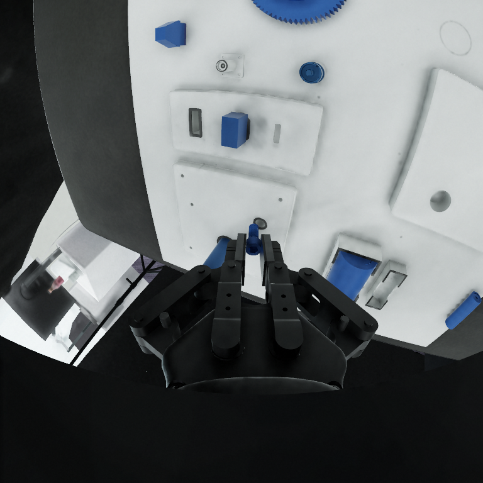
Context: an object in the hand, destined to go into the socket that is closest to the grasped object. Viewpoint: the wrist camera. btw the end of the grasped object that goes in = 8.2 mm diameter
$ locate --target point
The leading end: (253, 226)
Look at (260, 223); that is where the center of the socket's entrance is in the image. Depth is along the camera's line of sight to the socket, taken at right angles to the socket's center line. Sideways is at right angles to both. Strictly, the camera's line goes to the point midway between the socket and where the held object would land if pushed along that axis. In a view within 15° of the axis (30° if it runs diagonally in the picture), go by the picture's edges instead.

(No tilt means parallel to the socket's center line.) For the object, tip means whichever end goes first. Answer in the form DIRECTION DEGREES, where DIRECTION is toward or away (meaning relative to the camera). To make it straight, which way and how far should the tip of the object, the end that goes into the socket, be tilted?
toward 8.6
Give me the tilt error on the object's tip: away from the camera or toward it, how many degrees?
Away from the camera, 8.6°
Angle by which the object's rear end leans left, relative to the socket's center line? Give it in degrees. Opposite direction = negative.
-17.8
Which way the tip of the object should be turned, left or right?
It should be turned to the right.
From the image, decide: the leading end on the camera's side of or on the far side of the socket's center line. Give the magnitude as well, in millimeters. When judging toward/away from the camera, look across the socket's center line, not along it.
2 mm to the far side
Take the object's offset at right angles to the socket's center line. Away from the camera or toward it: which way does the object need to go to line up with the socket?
toward
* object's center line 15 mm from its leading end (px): (253, 238)
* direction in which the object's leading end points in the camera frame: [0.05, -0.65, 0.76]
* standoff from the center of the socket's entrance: 6 mm
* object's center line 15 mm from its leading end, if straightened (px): (247, 237)
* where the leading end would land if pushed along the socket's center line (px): (255, 223)
